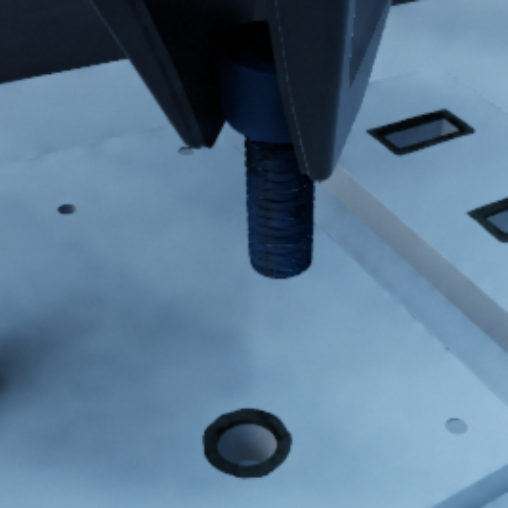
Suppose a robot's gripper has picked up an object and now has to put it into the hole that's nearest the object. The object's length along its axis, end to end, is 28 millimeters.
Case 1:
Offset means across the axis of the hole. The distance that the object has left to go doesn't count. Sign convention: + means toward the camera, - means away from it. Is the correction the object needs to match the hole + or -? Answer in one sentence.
The correction is +.
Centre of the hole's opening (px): (247, 442)
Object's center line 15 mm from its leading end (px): (280, 155)
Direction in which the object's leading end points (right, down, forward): [-0.10, 0.68, 0.73]
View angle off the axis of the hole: 40°
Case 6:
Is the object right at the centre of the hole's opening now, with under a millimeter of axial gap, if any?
No
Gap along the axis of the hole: 30.9 mm
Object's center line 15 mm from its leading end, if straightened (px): (281, 154)
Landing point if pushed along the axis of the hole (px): (279, 419)
